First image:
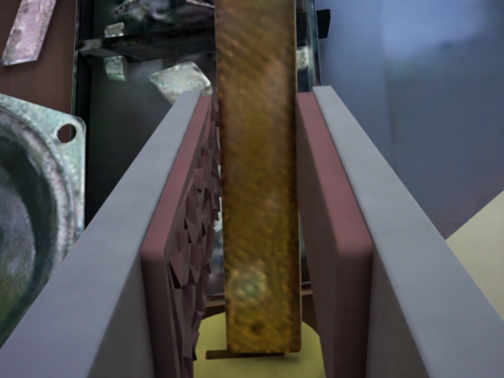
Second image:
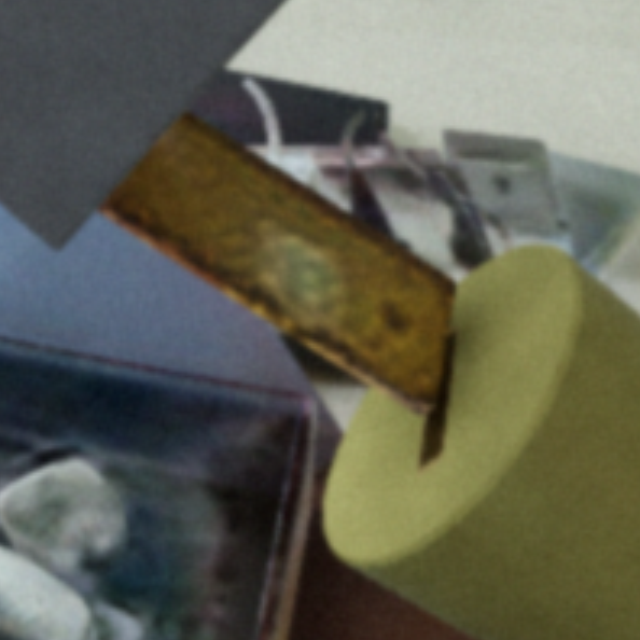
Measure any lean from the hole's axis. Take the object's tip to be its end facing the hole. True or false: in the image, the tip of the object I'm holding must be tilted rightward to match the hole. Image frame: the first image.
True
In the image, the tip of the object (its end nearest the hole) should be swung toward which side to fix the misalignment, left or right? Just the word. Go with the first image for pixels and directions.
right
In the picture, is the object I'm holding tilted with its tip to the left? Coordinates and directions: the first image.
Yes
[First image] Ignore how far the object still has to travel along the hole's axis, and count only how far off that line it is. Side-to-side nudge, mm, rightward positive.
-3.8 mm
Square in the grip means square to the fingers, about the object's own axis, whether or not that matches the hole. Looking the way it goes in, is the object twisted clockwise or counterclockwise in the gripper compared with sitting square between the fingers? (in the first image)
It's twisted clockwise in the gripper.
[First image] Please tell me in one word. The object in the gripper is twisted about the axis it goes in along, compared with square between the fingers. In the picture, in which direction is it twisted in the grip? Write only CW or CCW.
CW
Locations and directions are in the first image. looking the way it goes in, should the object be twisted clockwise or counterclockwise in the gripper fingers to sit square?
counterclockwise
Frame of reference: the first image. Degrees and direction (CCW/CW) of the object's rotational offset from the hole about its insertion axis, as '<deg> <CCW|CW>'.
10 CW
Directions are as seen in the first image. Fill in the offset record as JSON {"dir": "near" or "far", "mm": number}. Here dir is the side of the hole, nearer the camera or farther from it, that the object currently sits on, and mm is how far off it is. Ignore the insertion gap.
{"dir": "near", "mm": 1.9}
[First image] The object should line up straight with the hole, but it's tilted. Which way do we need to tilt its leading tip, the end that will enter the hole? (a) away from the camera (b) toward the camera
a
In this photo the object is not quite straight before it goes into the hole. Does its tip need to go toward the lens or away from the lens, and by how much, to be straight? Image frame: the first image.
Away from the lens, 6°
